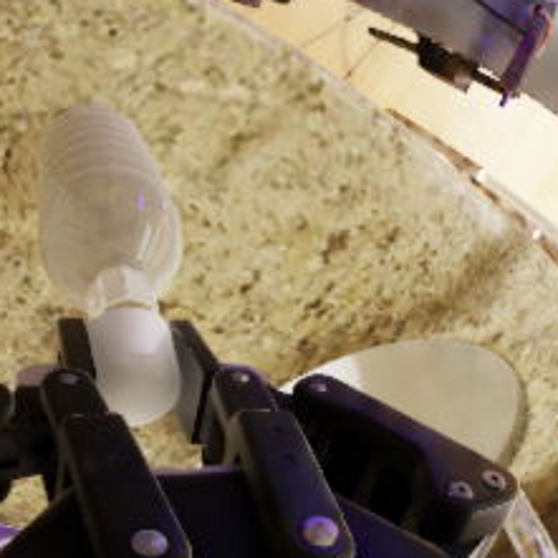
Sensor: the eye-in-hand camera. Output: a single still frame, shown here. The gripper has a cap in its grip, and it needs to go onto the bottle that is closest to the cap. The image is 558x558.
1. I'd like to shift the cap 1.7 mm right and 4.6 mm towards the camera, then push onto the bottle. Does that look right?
No. That move goes the wrong way. Swing the cap's tail end 7° towards the camera, pivoting on its leading end. Shift the cap 1.7 mm right and 4.6 mm away from the camera. Then guide it straight on.
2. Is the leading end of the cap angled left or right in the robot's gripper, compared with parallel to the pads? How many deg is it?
0°
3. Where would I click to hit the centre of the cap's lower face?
[124, 342]
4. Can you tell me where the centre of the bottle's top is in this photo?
[126, 325]
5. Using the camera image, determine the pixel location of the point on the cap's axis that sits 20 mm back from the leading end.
[133, 394]
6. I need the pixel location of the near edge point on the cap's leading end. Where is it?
[117, 307]
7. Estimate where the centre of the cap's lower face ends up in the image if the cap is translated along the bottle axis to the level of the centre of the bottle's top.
[119, 315]
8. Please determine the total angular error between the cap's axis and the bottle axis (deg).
7°
